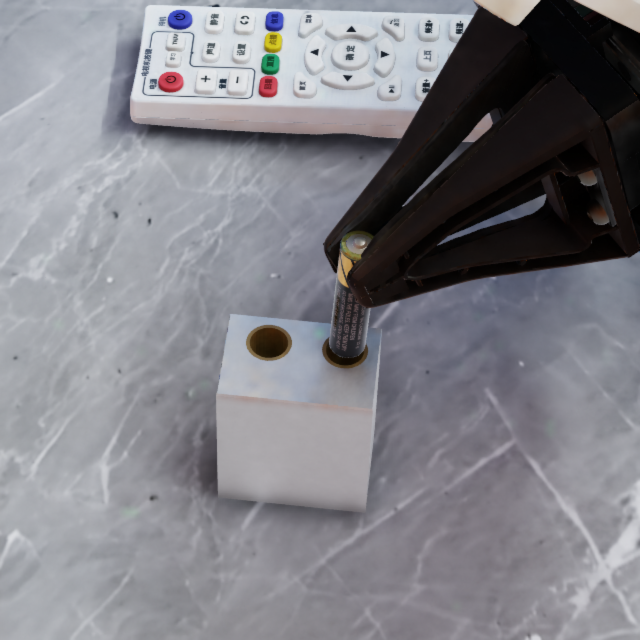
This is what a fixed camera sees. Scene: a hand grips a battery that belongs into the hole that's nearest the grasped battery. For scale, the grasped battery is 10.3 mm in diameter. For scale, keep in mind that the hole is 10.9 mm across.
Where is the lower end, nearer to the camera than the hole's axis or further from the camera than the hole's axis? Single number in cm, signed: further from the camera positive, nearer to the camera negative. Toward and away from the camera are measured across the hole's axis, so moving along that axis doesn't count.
0.0
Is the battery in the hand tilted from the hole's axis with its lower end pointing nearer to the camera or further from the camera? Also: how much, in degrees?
nearer, 1 degree
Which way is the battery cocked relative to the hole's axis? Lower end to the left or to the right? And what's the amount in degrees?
left, 3 degrees
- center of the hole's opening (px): [345, 350]
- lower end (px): [346, 345]
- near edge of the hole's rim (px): [344, 365]
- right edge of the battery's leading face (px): [365, 346]
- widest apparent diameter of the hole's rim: 39 px
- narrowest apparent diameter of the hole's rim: 30 px
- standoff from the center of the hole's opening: 0.2 cm
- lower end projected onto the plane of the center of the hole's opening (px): [346, 350]
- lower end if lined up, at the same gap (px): [345, 344]
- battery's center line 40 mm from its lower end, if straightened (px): [352, 252]
